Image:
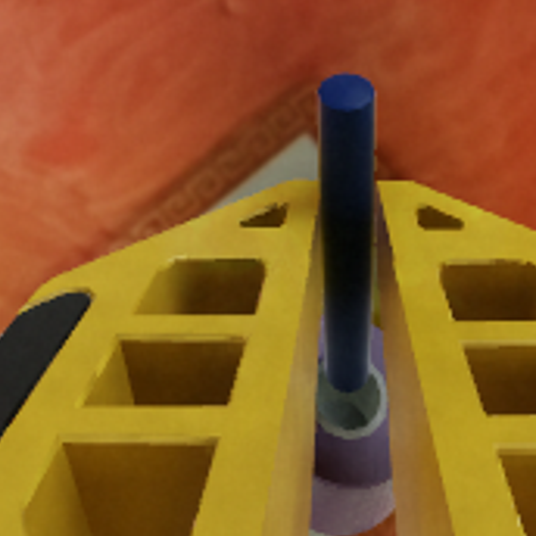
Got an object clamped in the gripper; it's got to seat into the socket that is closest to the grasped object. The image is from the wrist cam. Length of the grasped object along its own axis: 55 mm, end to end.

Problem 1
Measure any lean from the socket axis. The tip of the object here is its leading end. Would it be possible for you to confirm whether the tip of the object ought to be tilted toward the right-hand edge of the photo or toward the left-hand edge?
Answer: It ought to be tilted toward the left-hand edge.
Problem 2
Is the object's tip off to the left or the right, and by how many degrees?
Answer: The right, 7.4°
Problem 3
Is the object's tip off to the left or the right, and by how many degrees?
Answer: The right, 7.4°
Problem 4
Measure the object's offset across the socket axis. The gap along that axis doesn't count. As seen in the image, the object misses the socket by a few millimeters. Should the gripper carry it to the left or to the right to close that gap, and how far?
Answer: To the right, 0.8 mm
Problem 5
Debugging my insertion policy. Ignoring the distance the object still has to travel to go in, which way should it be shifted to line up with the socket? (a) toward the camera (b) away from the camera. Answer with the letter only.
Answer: a
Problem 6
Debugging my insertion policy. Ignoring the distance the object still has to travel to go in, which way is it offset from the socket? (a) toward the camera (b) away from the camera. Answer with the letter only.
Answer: b
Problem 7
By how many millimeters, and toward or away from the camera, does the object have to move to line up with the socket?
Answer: 2.3 mm toward the camera.
